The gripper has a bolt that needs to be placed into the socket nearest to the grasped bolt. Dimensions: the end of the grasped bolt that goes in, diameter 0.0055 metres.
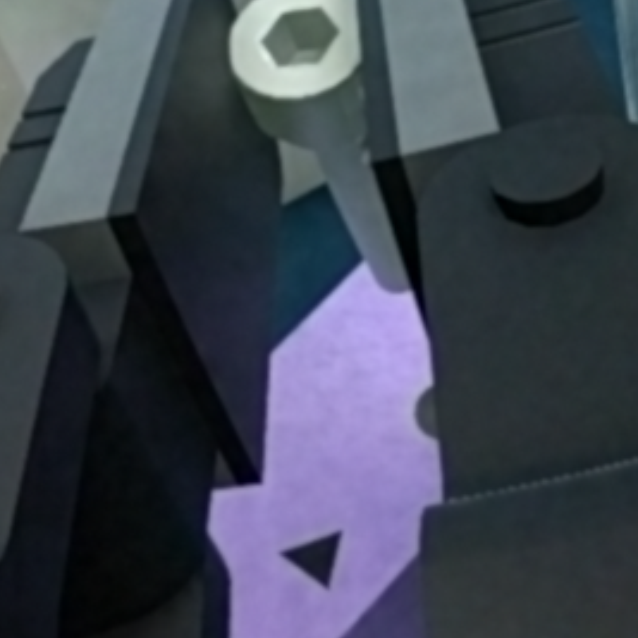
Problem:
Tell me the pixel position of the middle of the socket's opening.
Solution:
x=451, y=409
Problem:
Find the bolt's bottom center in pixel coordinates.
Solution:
x=400, y=271
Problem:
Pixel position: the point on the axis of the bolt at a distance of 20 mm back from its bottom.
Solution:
x=359, y=178
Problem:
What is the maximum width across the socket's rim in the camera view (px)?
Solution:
76
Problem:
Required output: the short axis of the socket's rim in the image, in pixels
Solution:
62
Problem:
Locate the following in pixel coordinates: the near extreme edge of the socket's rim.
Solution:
x=462, y=439
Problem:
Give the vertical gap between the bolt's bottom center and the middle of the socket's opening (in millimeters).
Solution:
32
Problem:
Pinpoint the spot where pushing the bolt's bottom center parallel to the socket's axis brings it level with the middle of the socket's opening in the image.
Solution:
x=454, y=422
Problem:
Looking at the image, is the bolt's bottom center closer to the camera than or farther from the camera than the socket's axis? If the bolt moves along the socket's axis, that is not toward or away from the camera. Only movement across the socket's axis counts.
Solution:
closer
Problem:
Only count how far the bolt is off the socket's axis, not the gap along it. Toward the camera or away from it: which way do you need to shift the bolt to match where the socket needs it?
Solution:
Away
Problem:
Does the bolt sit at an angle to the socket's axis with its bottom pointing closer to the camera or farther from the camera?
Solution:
farther
